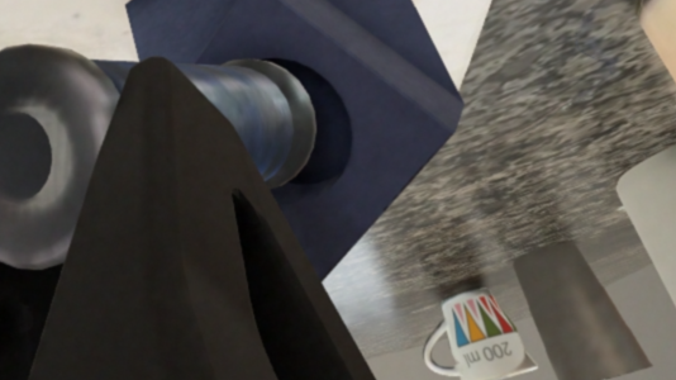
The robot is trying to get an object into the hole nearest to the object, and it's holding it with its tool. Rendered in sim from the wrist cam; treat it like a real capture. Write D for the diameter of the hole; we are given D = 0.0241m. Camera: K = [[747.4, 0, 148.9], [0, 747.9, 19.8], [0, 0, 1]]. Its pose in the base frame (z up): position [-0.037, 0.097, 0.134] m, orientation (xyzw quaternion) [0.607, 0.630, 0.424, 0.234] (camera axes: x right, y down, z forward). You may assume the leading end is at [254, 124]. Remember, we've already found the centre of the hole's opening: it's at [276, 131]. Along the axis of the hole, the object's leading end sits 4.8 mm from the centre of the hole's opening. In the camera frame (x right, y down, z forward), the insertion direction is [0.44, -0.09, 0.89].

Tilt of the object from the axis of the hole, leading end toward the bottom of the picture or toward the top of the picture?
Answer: down
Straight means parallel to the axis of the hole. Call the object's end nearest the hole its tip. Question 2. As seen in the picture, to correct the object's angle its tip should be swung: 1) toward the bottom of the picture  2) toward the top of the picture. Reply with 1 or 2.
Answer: 2
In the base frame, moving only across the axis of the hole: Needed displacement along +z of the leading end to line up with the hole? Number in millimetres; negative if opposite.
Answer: 2.6
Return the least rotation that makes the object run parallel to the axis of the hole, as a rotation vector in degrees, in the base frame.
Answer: [-7, 7, 1]
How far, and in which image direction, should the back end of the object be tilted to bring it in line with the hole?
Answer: 3.9° to the right
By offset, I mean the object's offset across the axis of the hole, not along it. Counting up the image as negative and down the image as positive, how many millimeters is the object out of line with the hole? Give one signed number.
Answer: -2.0 mm
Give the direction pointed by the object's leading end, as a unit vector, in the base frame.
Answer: [0.67, 0.69, -0.30]
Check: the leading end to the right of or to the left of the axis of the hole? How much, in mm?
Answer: left, 2.2 mm
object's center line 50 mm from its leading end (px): [69, 148]
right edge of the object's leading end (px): [318, 131]
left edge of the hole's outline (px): [207, 124]
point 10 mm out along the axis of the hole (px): [257, 146]
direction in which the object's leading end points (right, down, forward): [0.49, 0.07, 0.87]
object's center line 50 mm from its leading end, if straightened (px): [96, 231]
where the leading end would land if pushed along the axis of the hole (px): [264, 118]
